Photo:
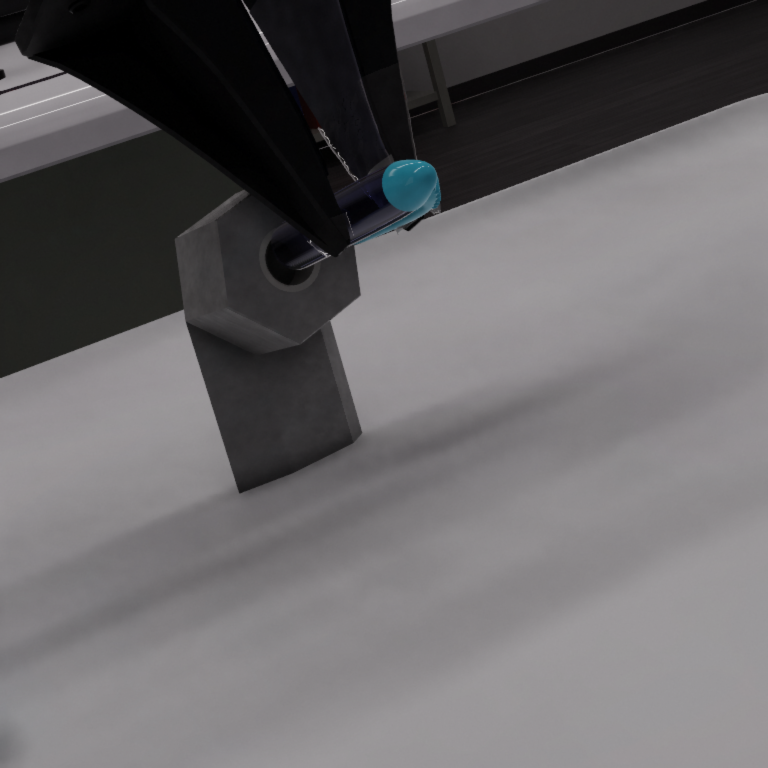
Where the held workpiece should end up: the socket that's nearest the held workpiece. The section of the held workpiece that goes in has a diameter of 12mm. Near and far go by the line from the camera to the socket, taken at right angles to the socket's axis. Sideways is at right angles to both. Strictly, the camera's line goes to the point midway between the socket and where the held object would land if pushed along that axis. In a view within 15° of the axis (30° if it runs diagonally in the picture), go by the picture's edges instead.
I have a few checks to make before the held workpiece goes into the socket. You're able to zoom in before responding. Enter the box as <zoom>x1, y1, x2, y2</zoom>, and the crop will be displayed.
<zoom>230, 160, 420, 350</zoom>
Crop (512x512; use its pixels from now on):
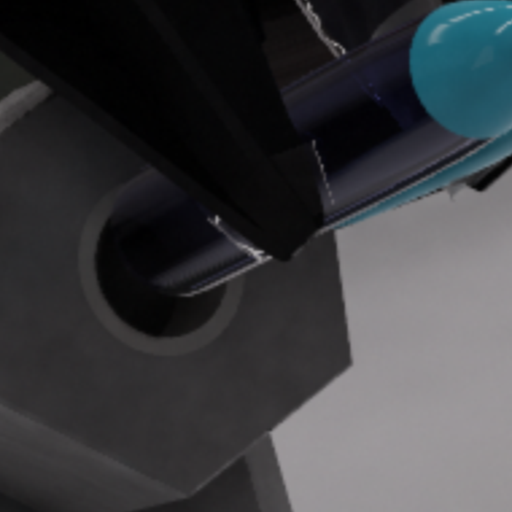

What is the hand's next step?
Swing the held workpiece's back end 3° down in the image, pivoting on its leading end. Shift the held workpiece 2.6 mm down in the image. Then push it straight in.

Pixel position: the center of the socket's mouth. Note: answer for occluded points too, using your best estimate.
[162, 265]

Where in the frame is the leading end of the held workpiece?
[173, 229]

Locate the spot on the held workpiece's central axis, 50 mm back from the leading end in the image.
[433, 90]

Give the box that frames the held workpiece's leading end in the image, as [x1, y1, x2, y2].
[110, 163, 235, 296]

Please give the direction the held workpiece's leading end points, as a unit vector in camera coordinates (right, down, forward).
[-0.45, 0.14, 0.88]

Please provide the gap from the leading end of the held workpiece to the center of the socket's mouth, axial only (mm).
4.1 mm

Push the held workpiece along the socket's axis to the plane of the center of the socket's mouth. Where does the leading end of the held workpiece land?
[154, 236]
